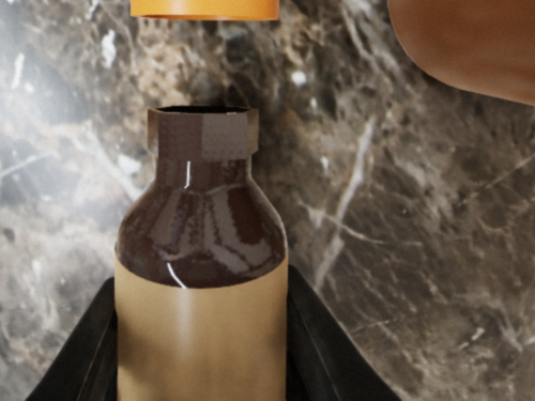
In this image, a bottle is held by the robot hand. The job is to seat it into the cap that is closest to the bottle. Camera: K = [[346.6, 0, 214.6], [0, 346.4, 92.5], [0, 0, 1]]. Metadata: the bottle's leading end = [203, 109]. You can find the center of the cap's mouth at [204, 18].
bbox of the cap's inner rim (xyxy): [141, 14, 268, 20]
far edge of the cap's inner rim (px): [204, 19]
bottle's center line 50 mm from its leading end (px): [201, 304]
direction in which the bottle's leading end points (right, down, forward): [0.01, -1.00, -0.04]
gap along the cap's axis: 22.1 mm
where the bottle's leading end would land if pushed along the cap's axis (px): [204, 18]
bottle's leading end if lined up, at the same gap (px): [203, 112]
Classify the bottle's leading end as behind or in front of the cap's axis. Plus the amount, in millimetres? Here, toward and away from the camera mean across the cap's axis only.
Can't tell exactly from this view: probably between 5.0 mm in front and 23.0 mm behind. I'd look again from closer, or from another side.
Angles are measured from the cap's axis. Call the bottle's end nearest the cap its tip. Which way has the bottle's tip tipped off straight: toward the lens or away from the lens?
Away from the lens, by 8°.
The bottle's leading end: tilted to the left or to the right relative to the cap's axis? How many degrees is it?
0°
